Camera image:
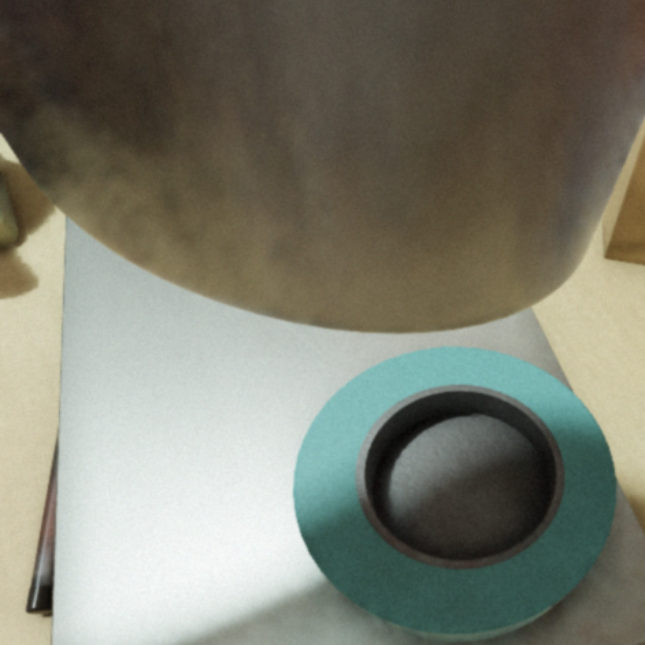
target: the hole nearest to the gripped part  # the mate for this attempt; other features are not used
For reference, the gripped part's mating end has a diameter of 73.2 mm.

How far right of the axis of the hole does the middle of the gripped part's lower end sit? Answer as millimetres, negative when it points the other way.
-16.8

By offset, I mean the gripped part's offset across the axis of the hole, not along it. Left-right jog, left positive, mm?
-16.8 mm

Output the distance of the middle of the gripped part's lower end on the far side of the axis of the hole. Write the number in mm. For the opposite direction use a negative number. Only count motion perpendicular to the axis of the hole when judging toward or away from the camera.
-5.9

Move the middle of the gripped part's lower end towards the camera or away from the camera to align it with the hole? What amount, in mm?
away, 5.9 mm

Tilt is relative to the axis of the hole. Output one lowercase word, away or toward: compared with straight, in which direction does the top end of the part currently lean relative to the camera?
away

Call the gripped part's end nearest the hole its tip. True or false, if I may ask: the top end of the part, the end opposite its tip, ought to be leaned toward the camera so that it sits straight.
True

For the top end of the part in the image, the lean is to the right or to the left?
right

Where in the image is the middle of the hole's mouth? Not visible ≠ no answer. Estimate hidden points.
[463, 467]

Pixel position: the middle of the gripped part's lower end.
[357, 165]

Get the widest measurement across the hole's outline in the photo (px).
192 px

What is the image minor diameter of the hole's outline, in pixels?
168 px

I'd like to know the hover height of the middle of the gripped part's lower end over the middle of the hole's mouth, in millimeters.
111.6 mm

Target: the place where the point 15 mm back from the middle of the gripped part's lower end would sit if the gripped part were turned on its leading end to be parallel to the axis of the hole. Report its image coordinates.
[329, 26]

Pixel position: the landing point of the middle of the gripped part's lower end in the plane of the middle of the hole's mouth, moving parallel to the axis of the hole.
[421, 484]
